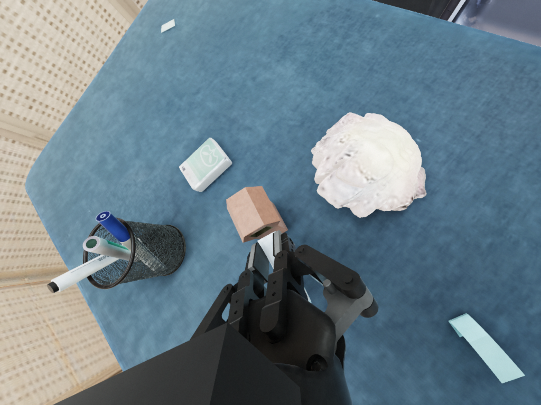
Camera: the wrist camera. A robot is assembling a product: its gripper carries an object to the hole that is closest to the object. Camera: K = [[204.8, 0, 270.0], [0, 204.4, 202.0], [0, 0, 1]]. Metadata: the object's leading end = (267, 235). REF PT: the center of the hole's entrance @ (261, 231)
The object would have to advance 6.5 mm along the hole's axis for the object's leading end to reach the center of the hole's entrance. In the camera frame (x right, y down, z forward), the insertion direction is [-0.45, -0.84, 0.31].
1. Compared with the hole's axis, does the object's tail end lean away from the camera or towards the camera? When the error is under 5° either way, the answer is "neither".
neither
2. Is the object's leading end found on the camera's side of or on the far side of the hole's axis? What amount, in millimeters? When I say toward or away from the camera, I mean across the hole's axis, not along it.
Unclear from this view: somewhere between 10.0 mm to the camera's side and 11.0 mm to the far side. I'd look again from closer, or from another side.
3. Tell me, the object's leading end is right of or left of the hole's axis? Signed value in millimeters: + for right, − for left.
4.0
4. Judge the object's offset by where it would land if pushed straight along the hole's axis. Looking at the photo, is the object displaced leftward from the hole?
No
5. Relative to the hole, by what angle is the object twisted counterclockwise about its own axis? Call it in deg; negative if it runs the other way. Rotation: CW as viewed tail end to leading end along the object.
-7
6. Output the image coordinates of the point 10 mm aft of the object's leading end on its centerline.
(271, 243)
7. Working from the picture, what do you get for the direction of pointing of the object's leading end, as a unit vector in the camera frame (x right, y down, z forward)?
[-0.44, -0.85, 0.29]
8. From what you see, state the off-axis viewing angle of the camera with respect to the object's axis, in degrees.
81°
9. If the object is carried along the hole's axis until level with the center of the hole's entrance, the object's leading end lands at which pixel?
(264, 229)
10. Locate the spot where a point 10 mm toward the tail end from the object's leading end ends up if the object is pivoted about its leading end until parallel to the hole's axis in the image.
(271, 243)
